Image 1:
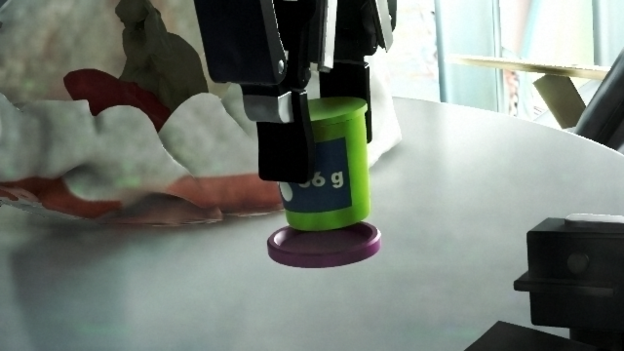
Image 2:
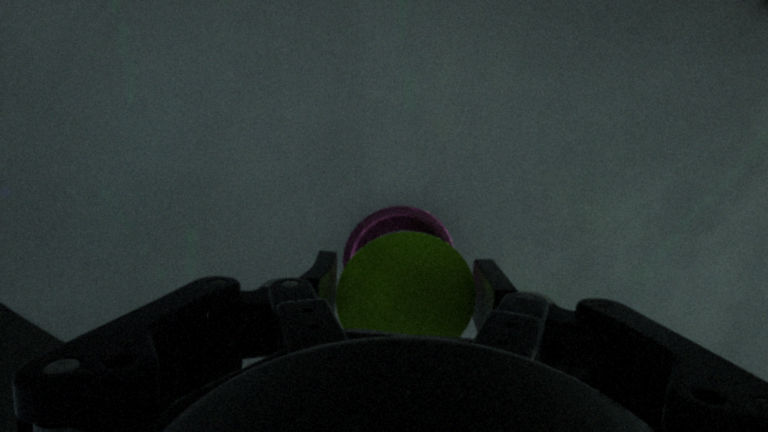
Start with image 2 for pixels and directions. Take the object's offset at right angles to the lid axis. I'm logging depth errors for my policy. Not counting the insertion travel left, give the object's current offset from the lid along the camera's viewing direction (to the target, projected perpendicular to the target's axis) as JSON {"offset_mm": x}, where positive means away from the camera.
{"offset_mm": 2.8}
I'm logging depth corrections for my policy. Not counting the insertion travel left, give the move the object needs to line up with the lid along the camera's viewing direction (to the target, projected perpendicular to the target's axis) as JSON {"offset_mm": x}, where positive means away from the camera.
{"offset_mm": -2.8}
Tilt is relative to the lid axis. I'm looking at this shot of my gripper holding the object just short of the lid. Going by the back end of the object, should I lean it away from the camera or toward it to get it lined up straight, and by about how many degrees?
Away from the camera, 3.7°
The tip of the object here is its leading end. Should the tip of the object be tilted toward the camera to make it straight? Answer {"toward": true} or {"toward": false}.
{"toward": true}
